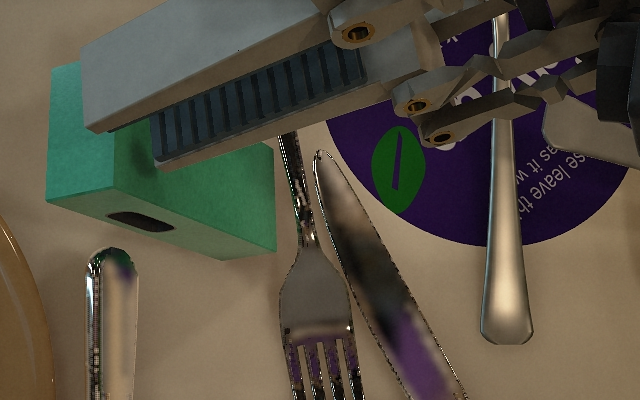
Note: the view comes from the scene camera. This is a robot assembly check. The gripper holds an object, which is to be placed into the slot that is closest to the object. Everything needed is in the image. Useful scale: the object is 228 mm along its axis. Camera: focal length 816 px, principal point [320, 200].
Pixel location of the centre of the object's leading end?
[113, 248]
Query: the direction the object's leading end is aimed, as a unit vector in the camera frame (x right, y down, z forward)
[-0.04, -0.96, 0.27]
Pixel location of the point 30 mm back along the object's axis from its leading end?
[110, 359]
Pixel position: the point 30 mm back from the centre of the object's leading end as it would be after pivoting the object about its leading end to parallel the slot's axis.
[111, 359]
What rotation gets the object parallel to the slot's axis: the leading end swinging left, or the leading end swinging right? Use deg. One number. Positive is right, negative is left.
0
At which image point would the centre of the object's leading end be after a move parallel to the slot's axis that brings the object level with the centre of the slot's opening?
[114, 224]
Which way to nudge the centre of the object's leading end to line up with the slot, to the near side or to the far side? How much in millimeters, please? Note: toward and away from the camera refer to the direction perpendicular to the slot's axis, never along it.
Near side, 3 mm
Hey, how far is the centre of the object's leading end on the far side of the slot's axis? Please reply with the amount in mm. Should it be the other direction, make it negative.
3
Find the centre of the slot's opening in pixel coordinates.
[143, 222]
